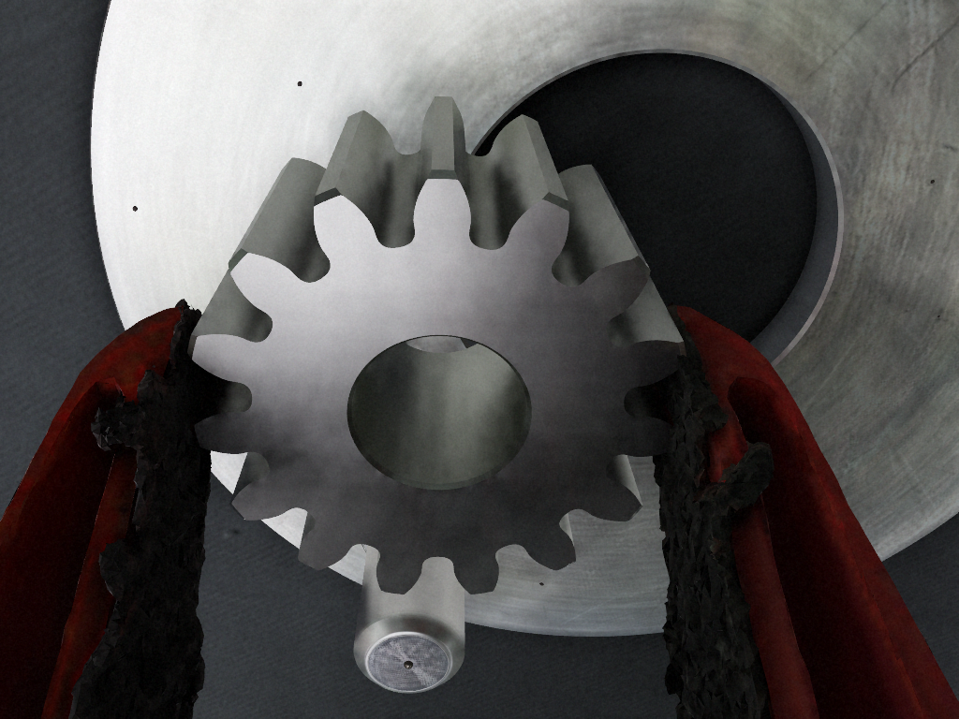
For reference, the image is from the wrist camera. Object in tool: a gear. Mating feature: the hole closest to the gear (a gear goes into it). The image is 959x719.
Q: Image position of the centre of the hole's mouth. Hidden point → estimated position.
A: (640, 259)
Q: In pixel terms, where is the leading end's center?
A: (441, 291)
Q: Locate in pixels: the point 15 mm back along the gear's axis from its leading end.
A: (440, 357)
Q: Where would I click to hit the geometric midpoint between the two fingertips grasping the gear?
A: (439, 354)
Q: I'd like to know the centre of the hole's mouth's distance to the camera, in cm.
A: 11.1 cm
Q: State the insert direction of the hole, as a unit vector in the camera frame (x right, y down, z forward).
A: [-0.02, -0.49, 0.87]
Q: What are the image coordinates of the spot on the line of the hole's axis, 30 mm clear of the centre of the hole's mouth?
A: (698, 379)
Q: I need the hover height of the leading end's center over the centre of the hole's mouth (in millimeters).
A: 15.1 mm
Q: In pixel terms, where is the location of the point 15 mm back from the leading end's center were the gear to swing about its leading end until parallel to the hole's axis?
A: (438, 357)
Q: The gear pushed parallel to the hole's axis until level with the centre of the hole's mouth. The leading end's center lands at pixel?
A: (443, 241)
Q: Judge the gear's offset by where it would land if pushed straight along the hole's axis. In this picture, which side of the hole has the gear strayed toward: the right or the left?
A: It has strayed toward the left.
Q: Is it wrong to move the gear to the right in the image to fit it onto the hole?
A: No
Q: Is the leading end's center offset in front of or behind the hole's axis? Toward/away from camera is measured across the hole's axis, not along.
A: in front
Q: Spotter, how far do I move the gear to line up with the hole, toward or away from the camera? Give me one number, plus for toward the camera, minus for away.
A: -8.9 mm
